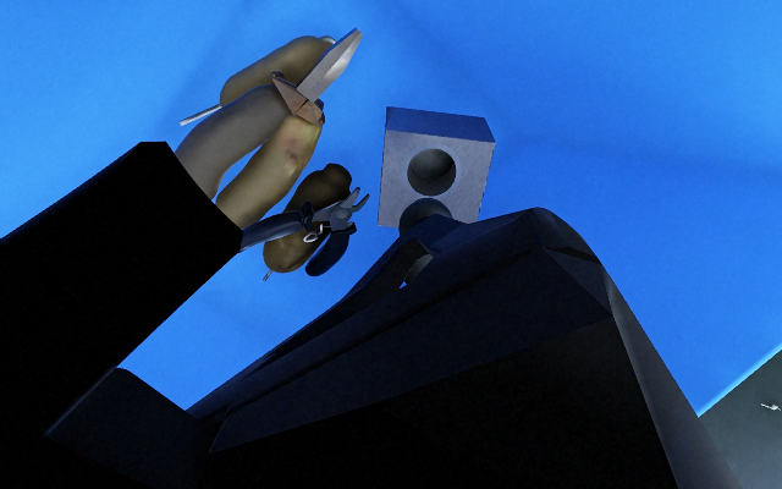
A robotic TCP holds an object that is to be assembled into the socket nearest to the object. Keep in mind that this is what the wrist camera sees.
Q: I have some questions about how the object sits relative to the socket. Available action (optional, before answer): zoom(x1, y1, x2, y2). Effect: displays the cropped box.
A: zoom(350, 110, 520, 280)
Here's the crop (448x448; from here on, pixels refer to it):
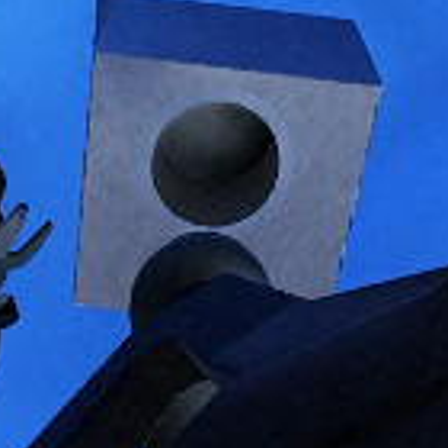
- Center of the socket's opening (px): (214, 166)
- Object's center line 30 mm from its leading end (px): (194, 397)
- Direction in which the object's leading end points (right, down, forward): [0.12, -0.50, 0.86]
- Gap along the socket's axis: 35.0 mm
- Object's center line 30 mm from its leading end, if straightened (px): (198, 400)
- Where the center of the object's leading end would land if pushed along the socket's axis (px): (210, 184)
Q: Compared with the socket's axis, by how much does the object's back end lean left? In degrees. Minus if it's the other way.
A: 0.8
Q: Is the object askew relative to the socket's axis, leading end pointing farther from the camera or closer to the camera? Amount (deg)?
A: Farther, 0.6°
